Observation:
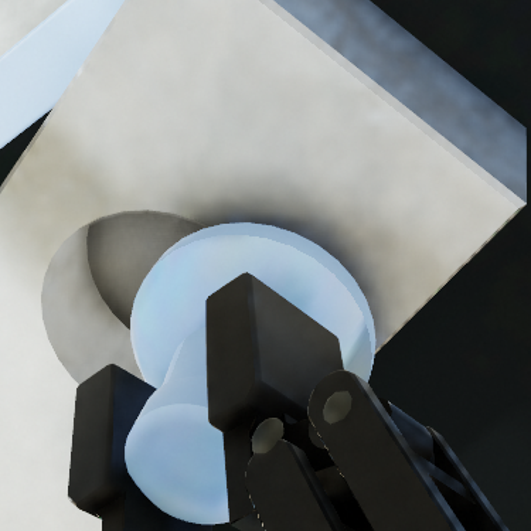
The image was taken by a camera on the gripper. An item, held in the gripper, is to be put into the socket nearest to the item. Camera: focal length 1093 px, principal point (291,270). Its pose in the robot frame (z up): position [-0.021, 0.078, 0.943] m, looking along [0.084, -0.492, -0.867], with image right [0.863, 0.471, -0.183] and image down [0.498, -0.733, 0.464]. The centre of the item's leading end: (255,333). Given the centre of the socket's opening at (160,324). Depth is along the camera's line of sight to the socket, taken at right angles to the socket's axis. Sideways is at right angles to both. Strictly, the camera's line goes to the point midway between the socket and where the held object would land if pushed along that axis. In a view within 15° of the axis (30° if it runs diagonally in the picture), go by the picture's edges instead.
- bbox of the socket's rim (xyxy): [41, 210, 284, 428]
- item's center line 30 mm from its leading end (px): (199,455)
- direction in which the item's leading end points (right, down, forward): [0.20, -0.44, 0.87]
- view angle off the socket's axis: 35 degrees
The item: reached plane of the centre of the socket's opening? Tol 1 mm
yes
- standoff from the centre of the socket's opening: 0.8 mm
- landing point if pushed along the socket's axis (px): (256,330)
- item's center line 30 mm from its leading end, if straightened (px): (202,460)
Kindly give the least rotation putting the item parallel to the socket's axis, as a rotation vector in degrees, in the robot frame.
[1, 1, 0]
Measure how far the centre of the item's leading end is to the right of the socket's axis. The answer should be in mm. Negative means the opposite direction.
12.9
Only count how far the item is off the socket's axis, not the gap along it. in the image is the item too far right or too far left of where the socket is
too far right
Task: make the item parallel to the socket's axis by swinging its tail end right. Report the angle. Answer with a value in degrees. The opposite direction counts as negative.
1
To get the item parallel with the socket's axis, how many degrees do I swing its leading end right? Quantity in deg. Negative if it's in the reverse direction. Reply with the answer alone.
-1
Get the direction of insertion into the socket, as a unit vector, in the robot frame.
[0.00, 0.00, -1.00]
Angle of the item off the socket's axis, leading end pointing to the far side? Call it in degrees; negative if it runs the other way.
1
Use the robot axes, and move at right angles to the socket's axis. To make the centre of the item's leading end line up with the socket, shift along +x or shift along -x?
-x
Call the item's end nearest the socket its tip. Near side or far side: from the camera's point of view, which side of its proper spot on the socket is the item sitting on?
Near side
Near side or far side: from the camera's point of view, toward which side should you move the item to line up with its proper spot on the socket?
Far side
